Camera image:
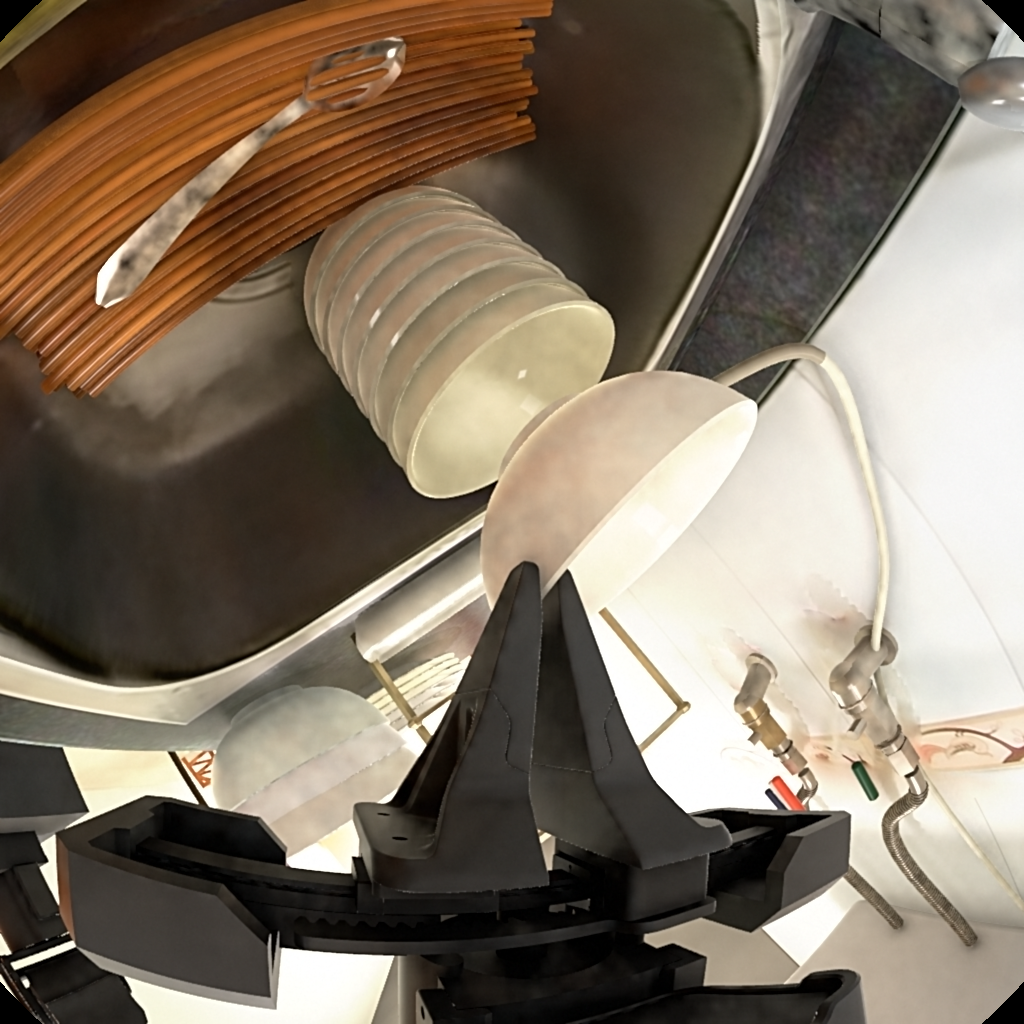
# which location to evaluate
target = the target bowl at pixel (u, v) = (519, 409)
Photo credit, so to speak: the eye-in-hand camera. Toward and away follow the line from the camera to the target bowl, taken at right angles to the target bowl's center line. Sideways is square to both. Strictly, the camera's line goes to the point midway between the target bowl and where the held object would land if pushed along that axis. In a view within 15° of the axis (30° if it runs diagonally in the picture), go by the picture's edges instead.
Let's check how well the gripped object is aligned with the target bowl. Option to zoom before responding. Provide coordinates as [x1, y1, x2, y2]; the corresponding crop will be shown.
[240, 150, 780, 690]
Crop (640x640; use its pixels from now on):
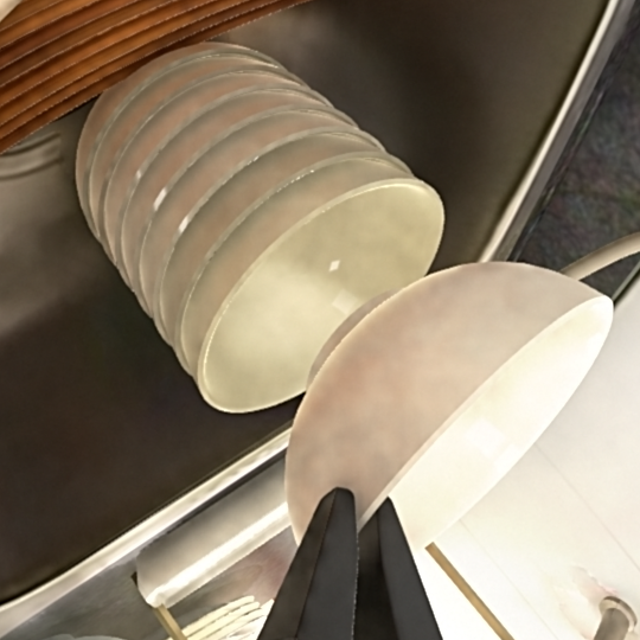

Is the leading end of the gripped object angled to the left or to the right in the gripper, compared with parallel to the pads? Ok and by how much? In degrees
left, 36°

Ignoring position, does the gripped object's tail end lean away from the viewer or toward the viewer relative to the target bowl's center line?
toward

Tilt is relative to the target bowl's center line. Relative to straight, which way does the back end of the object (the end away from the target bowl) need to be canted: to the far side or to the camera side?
Far side

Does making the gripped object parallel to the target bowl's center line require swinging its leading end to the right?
yes

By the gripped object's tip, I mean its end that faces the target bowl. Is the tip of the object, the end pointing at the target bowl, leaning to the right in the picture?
No

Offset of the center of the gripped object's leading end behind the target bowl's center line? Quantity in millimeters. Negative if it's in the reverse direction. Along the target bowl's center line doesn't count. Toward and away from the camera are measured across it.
-23.7
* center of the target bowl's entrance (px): (331, 307)
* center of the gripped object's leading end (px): (367, 351)
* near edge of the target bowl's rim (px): (275, 248)
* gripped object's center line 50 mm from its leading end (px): (480, 460)
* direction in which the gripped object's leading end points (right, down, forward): [-0.63, -0.67, 0.39]
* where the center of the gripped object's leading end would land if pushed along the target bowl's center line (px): (308, 288)
